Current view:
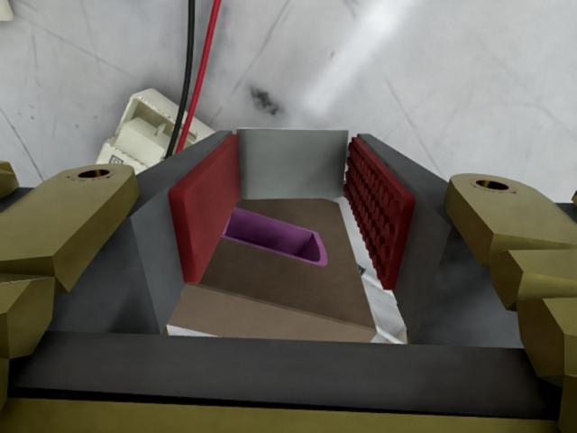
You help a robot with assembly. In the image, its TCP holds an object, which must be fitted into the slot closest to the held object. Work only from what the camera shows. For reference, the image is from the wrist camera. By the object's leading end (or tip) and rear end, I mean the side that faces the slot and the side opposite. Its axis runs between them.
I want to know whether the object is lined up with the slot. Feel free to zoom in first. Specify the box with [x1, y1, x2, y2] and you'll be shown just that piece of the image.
[180, 50, 400, 270]
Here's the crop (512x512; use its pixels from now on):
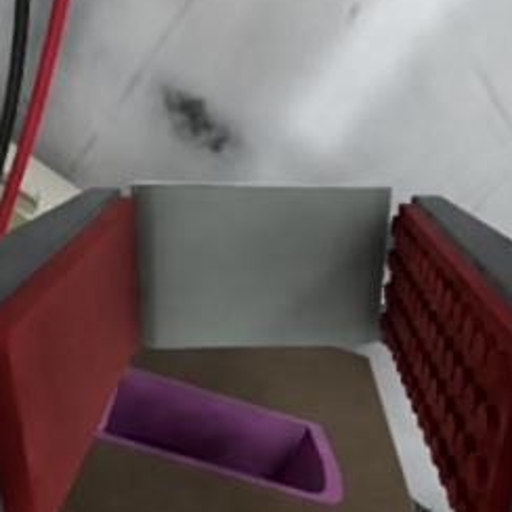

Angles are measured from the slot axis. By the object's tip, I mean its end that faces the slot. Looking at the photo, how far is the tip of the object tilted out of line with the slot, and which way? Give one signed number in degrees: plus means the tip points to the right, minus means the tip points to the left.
20.5°

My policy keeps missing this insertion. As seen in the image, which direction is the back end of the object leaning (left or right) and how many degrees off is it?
Left, 20.5 degrees

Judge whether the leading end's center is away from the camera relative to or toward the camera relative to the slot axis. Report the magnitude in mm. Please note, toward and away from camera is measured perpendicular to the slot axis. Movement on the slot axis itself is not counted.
toward, 0.6 mm

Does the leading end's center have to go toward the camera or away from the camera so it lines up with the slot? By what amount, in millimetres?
away, 0.6 mm

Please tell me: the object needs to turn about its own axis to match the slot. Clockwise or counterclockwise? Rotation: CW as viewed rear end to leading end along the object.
clockwise

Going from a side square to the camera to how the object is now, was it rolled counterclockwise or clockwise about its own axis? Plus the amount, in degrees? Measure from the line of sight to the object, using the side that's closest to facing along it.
counterclockwise, 8.3°

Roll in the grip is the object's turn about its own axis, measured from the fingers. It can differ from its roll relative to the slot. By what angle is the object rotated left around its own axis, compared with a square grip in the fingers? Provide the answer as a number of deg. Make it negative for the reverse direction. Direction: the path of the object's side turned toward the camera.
-9.2

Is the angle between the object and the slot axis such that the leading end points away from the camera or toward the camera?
toward

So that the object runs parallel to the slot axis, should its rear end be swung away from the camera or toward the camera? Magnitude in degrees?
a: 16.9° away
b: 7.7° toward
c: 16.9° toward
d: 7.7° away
b
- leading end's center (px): [255, 332]
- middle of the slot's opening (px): [215, 428]
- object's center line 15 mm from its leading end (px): [257, 244]
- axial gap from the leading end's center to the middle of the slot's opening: 22.0 mm
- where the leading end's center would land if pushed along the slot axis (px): [214, 430]
